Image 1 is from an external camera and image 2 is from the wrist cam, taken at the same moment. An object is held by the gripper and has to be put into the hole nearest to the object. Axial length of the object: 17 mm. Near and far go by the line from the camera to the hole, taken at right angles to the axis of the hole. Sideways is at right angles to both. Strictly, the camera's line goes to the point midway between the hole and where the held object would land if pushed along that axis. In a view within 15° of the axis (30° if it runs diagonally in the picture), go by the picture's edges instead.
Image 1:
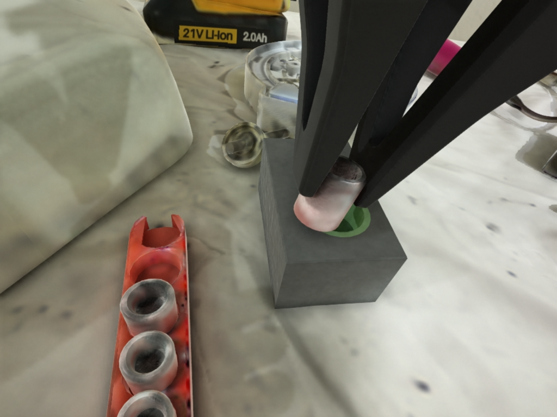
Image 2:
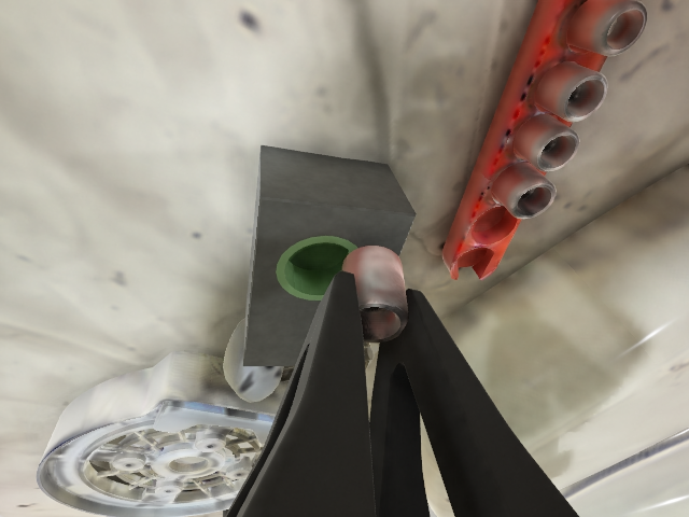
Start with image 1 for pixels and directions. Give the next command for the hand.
Swing the object's tail end 8° left and 7° towards the camera, pivoting on its leading end. Move the object 5.2 mm right and 11.2 mm away from the camera. Then guide it straight in.
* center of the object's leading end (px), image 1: x=316, y=214
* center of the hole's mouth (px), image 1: x=336, y=210
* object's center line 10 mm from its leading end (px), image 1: x=330, y=187
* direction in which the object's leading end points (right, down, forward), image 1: [-0.29, 0.72, 0.63]
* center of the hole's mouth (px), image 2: x=321, y=270
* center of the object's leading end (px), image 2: x=371, y=268
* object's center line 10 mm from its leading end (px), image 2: x=373, y=299
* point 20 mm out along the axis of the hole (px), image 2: x=332, y=333
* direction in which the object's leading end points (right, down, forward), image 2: [0.01, -0.65, 0.76]
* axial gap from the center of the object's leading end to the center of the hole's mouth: 6.7 mm
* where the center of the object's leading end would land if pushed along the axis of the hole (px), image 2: x=365, y=250
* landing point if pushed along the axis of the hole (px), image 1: x=312, y=229
